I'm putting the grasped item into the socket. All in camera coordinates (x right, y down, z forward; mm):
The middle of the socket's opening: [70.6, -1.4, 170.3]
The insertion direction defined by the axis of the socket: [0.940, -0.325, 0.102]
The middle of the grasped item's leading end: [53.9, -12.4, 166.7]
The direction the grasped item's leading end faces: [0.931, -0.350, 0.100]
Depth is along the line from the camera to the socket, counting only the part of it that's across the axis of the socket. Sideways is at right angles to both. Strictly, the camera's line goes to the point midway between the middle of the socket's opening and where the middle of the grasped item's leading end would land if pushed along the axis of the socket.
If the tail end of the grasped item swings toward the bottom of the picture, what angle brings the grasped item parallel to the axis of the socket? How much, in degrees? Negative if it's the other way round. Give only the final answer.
-1

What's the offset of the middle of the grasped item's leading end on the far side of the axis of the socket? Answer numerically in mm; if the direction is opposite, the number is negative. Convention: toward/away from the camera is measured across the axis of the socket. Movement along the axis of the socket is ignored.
-3.6

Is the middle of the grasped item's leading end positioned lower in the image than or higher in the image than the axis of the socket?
higher

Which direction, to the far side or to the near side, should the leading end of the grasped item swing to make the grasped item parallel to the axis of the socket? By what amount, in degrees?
0°
